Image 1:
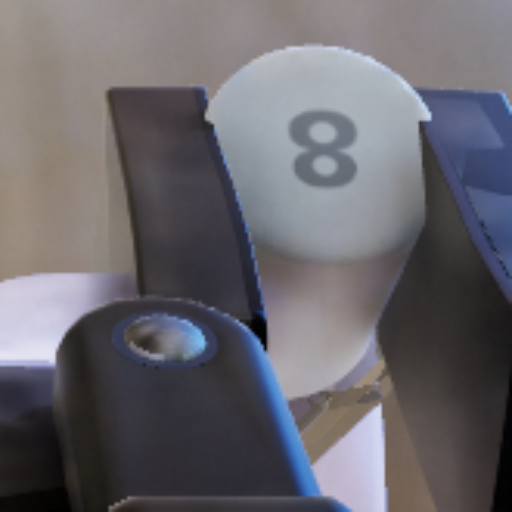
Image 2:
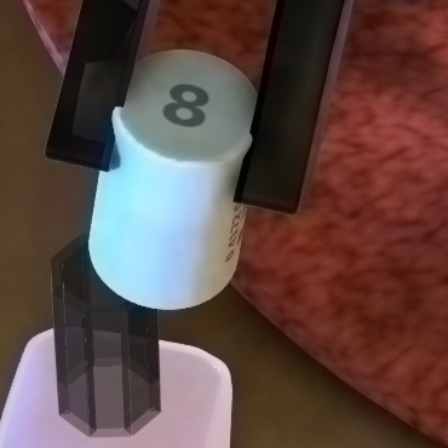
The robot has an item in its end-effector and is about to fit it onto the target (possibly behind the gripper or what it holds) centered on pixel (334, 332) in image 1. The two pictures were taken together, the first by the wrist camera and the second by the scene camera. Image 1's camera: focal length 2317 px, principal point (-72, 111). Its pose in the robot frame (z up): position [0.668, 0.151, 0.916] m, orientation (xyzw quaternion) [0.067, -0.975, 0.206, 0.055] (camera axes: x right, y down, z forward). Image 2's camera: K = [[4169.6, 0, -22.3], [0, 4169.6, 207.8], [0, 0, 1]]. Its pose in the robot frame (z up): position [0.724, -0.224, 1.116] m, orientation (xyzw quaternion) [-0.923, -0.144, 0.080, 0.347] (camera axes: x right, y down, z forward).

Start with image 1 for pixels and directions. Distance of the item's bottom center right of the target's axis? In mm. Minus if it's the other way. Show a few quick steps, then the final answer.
Bottom at (267, 296), target at (334, 332)
Gap along the axis ≈ 6.5 mm
Pushed straight on, it lands at (247, 321)
Its miss has a component of 86.7 px left
Scale that way ≈ 11.64 px/mm
Offset = 86.7 / 11.64 = 7.4 mm
Answer: -7.4
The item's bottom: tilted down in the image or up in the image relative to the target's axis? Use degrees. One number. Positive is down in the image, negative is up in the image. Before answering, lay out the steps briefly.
Bottom at (267, 296)
20 mm back along its center line: (306, 193)
If it were straight, that would be at (340, 208)
The difference has a component of 13.8 px up in the image
At about 12.79 px/mm, that's 13.8 / 12.79 = 1.1 mm
Its upper end leans asin(1.1 / 20) = 3° that way, so its bottom points down in the image
Answer: +3
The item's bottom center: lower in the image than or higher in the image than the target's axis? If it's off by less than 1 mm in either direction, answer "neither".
neither
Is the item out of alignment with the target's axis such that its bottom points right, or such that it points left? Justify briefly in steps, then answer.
Bottom at (267, 296)
20 mm back along its center line: (306, 193)
If it were straight, that would be at (340, 208)
The difference has a component of 32.5 px left
At about 13.29 px/mm, that's 32.5 / 13.29 = 2.4 mm
Its upper end leans asin(2.4 / 20) = 7° that way, so its bottom points right
Answer: Right
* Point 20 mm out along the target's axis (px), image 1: (411, 251)
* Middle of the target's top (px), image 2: (104, 272)
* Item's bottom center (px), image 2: (163, 249)
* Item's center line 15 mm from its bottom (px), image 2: (175, 172)
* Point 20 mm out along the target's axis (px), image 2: (99, 160)
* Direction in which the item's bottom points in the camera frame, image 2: [-0.06, 0.60, 0.80]
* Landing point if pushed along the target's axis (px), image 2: (164, 285)
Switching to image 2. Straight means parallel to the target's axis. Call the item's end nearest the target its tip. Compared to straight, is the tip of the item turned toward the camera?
No
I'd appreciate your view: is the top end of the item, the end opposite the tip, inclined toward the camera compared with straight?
Yes
